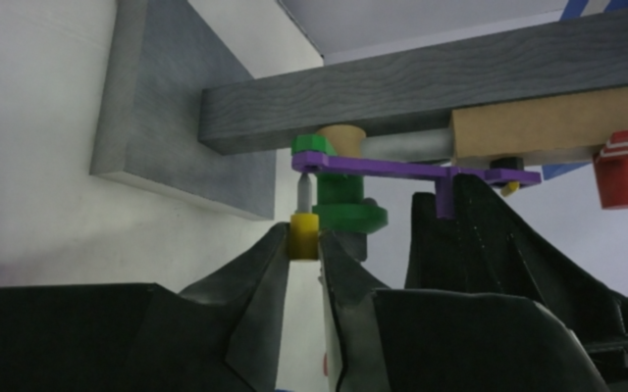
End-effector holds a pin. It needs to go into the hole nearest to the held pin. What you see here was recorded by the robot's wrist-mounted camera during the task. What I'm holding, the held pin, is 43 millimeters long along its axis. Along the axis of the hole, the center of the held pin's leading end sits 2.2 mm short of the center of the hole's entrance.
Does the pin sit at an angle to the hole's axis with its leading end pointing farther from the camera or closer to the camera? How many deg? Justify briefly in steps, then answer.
If it were straight, the pin would be seen about 74° from end-on
It's seen about 69° from end-on
Its tail end leans 74 - 69 = 5° closer to the camera, so its leading end points farther from the camera
Answer: 5 degrees farther
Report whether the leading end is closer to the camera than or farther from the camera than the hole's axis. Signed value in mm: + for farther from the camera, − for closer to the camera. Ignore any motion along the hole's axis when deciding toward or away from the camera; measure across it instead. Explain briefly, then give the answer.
Leading end at (304, 172), hole at (310, 168)
Gap along the axis ≈ 2.2 mm
Pushed straight in, it lands at (304, 168)
Its miss has a component of 0.3 px farther from the camera
Scale that way ≈ 0.58 px/mm
Offset = 0.3 / 0.58 = 0.5 mm
Answer: 0.5
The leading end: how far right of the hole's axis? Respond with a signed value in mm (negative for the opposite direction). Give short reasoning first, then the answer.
Leading end at (304, 172), hole at (310, 168)
Gap along the axis ≈ 2.2 mm
Pushed straight in, it lands at (304, 168)
Its miss has a component of 5.6 px left
Scale that way ≈ 2.01 px/mm
Offset = 5.6 / 2.01 = 2.8 mm
Answer: -2.8
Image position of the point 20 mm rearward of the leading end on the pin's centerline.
(304, 212)
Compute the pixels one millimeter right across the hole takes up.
2.0
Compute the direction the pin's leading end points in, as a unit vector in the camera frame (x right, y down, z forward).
[0.00, -0.96, 0.29]
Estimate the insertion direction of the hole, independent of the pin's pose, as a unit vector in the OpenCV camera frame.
[0.01, -0.98, 0.21]
